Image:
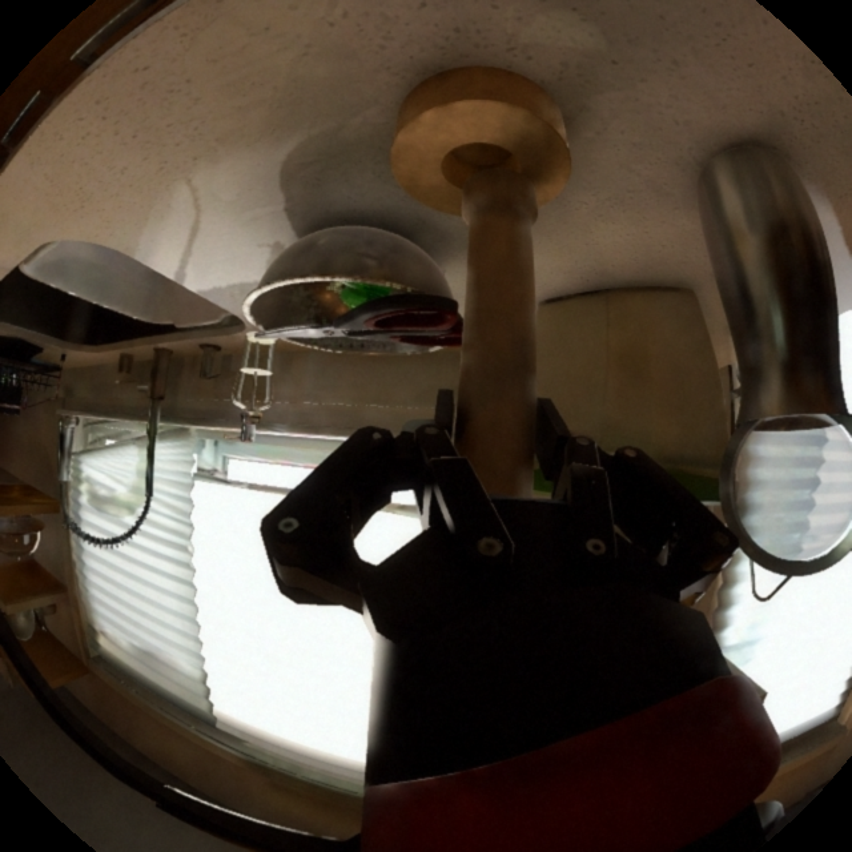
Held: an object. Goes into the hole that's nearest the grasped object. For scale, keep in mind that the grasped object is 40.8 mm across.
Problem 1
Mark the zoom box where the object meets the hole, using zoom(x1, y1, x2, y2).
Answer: zoom(300, 20, 760, 480)
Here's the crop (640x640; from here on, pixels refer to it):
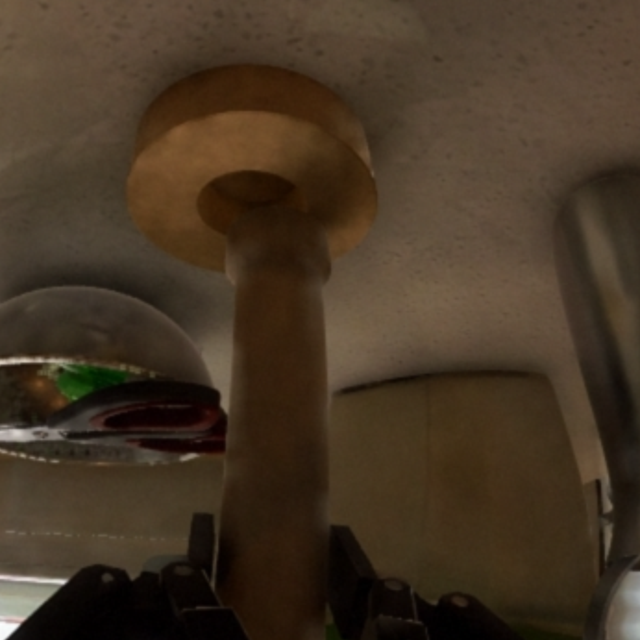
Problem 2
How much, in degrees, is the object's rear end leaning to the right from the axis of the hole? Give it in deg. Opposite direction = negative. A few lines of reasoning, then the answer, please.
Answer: Leading end at (277, 235)
50 mm back along its center line: (279, 339)
If it were straight, that would be at (279, 339)
The difference has a component of 0.1 px to the left
At about 2.79 px/mm, that's 0.1 / 2.79 = 0.0 mm
Its rear end leans asin(0.0 / 50) = 0° that way
Answer: 0
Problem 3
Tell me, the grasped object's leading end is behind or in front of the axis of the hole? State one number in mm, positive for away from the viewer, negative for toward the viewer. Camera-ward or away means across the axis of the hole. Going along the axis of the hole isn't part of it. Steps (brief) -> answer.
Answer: Leading end at (277, 235), hole at (251, 207)
Gap along the axis ≈ 5.7 mm
Pushed straight in, it lands at (277, 225)
Its miss has a component of 17.8 px away from the viewer
Scale that way ≈ 1.62 px/mm
Offset = 17.8 / 1.62 = 11.0 mm
Answer: 11.0
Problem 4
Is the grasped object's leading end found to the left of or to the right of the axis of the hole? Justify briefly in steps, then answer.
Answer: Leading end at (277, 235), hole at (251, 207)
Gap along the axis ≈ 5.7 mm
Pushed straight in, it lands at (277, 225)
Its miss has a component of 24.8 px to the right
Scale that way ≈ 2.54 px/mm
Offset = 24.8 / 2.54 = 9.8 mm
Answer: right
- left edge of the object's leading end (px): (227, 235)
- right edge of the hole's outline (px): (307, 209)
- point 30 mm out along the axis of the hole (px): (251, 264)
